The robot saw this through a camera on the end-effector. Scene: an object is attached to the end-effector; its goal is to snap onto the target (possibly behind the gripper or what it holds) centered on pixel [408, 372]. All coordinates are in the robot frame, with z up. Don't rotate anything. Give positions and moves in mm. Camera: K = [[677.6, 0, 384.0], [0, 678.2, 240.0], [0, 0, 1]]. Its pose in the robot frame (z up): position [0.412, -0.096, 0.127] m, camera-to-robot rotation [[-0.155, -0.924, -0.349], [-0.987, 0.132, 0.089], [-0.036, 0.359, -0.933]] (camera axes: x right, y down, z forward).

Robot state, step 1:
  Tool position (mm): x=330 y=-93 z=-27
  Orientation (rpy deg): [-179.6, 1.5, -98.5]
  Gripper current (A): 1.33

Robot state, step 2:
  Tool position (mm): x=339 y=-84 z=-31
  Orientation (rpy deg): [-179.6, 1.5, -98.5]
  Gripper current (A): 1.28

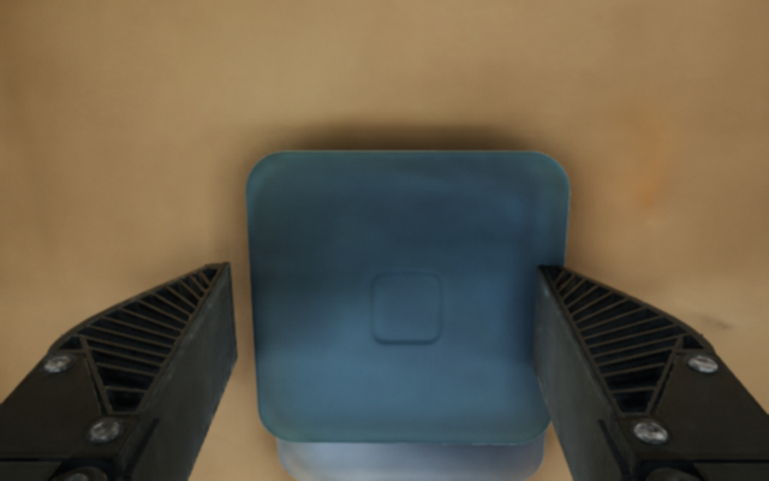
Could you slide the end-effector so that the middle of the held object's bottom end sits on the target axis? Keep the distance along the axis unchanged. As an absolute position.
x=316 y=-81 z=-31

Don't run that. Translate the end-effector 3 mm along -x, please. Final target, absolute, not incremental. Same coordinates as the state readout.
x=336 y=-84 z=-31

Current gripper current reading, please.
1.28 A

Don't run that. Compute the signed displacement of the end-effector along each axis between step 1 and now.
x=9 y=9 z=-4
